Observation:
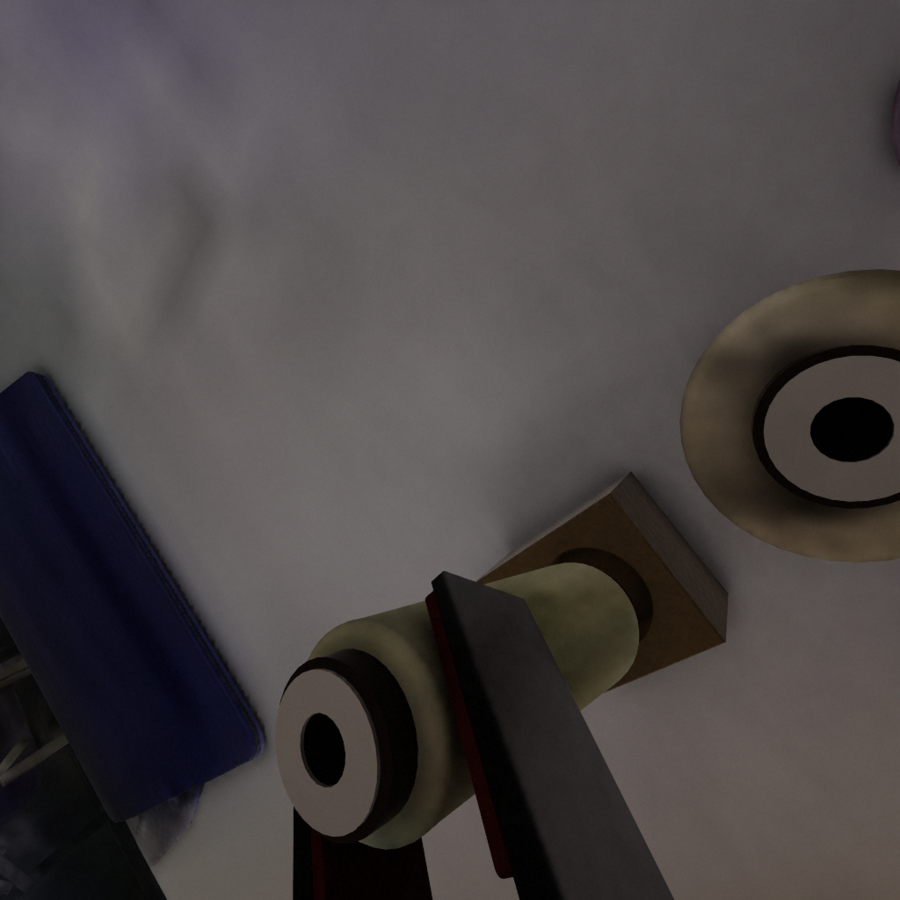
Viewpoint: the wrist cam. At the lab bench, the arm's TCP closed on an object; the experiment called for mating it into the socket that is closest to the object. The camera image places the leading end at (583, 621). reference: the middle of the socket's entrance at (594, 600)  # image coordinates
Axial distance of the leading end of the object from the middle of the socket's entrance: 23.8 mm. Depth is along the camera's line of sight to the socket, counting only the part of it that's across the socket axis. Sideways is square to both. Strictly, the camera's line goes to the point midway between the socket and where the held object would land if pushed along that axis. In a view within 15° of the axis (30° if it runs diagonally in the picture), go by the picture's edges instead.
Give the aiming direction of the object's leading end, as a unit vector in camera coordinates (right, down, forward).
[0.57, 0.12, 0.81]
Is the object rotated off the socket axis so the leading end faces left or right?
right
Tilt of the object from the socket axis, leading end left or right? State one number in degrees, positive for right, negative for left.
+11
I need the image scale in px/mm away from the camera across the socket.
2.2
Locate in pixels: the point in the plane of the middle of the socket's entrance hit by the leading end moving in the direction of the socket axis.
(599, 593)
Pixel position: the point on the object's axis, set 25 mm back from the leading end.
(555, 634)
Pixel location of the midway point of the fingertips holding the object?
(409, 655)
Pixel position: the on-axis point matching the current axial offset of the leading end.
(577, 628)
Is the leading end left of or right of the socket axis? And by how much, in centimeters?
0.04 cm right
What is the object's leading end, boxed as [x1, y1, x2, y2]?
[533, 565, 639, 679]
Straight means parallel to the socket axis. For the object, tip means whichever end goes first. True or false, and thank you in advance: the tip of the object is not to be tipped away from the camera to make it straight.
True
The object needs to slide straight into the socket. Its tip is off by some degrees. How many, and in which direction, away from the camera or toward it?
12 degrees, away from the camera.
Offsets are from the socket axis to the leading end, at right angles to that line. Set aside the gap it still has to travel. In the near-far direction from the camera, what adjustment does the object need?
Move it farther from the camera.
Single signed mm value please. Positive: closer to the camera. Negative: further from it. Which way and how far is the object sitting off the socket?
4.0
